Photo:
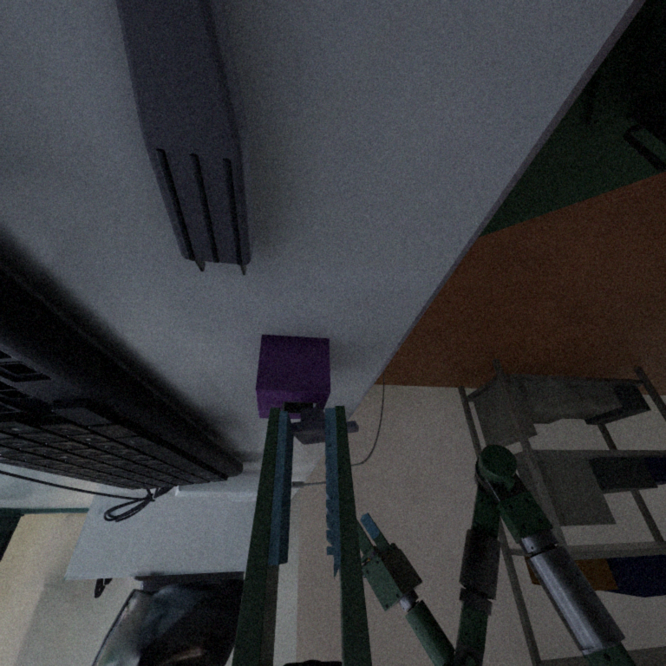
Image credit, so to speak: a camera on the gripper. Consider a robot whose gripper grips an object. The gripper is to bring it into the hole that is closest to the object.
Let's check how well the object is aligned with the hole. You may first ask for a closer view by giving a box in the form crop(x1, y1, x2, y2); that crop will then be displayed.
crop(280, 370, 380, 470)
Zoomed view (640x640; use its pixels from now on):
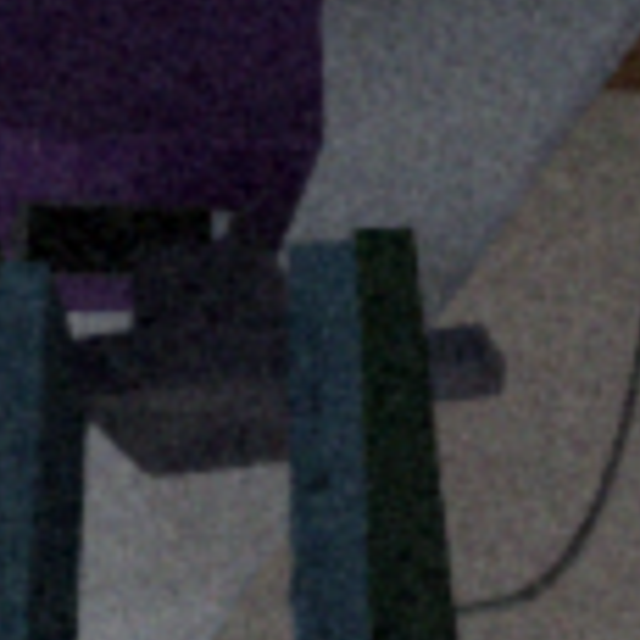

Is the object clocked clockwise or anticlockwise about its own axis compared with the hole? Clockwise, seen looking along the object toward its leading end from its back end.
anticlockwise

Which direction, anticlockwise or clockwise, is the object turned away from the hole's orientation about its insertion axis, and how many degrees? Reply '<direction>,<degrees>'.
anticlockwise,24.2

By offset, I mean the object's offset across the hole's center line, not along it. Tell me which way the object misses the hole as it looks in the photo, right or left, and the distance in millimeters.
Right, 6 millimeters

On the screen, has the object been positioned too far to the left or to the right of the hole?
It has been positioned too far to the right.

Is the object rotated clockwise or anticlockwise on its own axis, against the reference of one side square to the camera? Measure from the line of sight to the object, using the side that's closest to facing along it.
anticlockwise

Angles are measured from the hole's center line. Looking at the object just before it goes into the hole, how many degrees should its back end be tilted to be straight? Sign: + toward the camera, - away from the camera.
-6.2°

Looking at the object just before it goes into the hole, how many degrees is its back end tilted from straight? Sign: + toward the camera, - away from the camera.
+6.2°

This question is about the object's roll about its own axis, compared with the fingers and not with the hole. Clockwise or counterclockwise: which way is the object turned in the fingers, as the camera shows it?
counterclockwise

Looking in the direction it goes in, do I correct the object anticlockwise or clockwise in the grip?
clockwise

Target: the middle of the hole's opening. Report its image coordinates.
[124, 242]

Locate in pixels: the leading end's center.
[214, 267]

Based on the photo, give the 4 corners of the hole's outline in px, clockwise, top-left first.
[29, 205], [232, 211], [210, 275], [23, 271]

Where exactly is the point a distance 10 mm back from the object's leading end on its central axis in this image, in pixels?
[212, 409]

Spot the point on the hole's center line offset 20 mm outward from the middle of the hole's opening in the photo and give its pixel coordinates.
[115, 545]

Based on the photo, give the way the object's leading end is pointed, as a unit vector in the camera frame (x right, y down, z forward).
[-0.03, -0.78, 0.63]

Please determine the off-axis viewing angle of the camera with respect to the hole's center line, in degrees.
70.9°

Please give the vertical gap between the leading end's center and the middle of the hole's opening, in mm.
2 mm

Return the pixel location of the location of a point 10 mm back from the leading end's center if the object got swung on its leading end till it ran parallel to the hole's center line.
[214, 414]

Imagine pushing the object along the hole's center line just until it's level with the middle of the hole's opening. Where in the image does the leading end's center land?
[214, 242]

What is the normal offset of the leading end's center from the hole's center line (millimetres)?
6 mm
